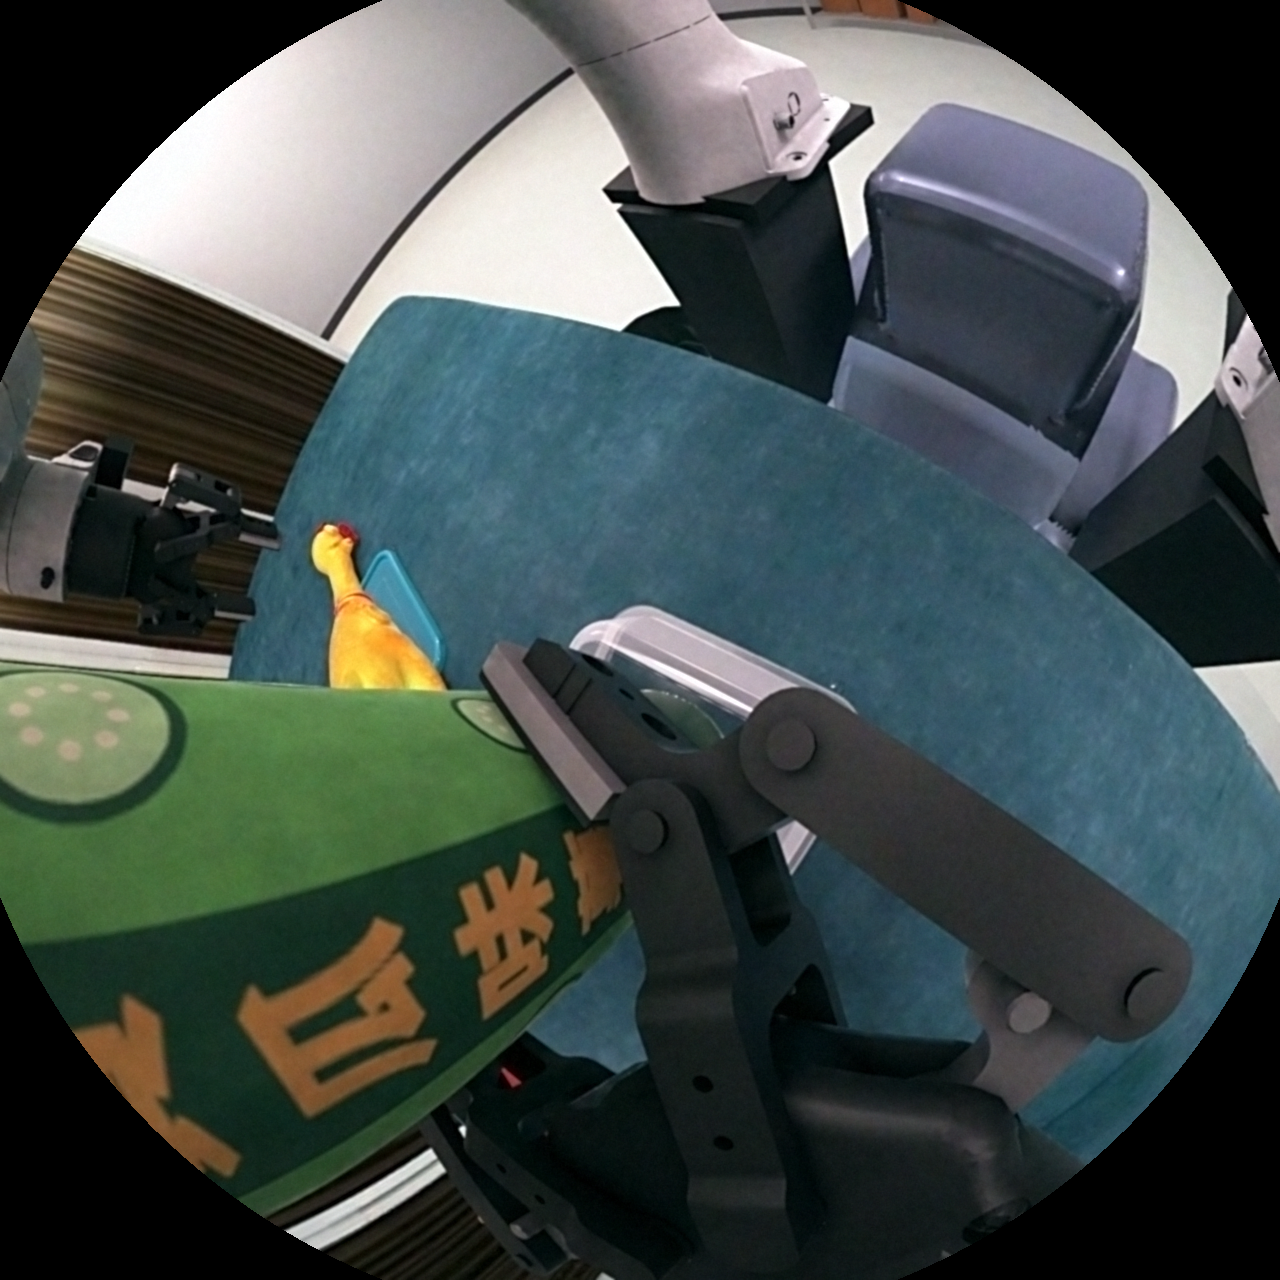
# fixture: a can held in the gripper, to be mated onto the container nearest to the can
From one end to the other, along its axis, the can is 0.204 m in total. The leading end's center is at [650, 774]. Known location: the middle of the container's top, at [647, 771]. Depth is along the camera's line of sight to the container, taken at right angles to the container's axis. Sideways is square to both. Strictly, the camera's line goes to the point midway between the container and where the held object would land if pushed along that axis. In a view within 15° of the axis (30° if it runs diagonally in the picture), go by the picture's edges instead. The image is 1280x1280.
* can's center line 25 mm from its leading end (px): [624, 786]
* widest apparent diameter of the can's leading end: 167 px
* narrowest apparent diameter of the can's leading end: 156 px
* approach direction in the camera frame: [0.44, 0.09, 0.89]
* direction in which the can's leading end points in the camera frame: [0.37, 0.10, 0.93]
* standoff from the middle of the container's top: 6 mm
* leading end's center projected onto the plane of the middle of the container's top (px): [656, 772]

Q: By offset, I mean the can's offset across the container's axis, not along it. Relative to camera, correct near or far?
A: Far

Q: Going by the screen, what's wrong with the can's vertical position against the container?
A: It's low

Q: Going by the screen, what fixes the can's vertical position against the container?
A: Bring it higher

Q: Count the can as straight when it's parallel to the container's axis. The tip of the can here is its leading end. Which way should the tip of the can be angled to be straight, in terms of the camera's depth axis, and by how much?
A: Toward the camera, 5°
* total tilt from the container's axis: 5 deg
